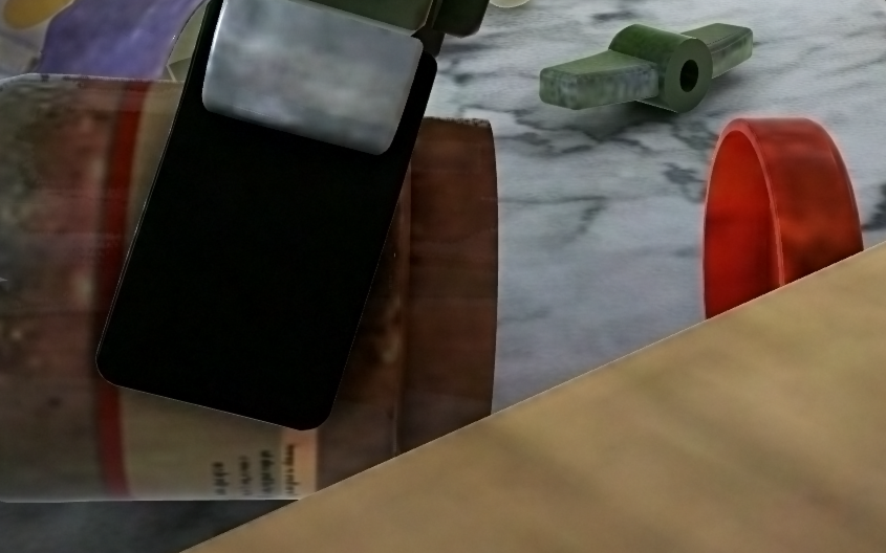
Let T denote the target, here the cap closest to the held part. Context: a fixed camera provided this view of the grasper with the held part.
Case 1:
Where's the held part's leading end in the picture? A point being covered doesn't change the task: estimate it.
(480, 295)

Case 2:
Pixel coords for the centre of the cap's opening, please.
(738, 290)

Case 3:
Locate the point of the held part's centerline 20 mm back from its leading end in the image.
(296, 292)

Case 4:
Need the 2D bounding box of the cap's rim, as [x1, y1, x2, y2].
[703, 130, 781, 452]

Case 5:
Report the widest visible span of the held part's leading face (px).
356

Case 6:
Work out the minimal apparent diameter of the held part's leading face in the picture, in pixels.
31

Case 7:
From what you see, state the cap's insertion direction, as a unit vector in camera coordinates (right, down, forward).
[0.98, -0.02, 0.19]

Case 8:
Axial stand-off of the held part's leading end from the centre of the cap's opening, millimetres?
32.9 mm

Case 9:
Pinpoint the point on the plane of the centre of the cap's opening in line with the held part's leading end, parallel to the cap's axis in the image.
(767, 284)

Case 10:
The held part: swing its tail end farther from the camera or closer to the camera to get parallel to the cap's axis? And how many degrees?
1 degree farther

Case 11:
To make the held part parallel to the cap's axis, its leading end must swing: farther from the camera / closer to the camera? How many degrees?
1 degree closer

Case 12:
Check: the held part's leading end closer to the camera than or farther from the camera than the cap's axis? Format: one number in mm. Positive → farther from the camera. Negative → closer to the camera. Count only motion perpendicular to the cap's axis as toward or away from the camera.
-14.4

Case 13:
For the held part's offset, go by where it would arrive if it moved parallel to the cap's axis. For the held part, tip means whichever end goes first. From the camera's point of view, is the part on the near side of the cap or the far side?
The near side.

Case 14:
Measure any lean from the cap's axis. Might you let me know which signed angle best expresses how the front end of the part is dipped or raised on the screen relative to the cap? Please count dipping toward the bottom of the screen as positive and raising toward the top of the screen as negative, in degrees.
+3°

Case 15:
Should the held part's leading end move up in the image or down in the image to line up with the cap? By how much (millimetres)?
0.6 mm down

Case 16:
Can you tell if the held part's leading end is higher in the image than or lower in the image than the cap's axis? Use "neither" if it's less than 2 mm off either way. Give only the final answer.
neither
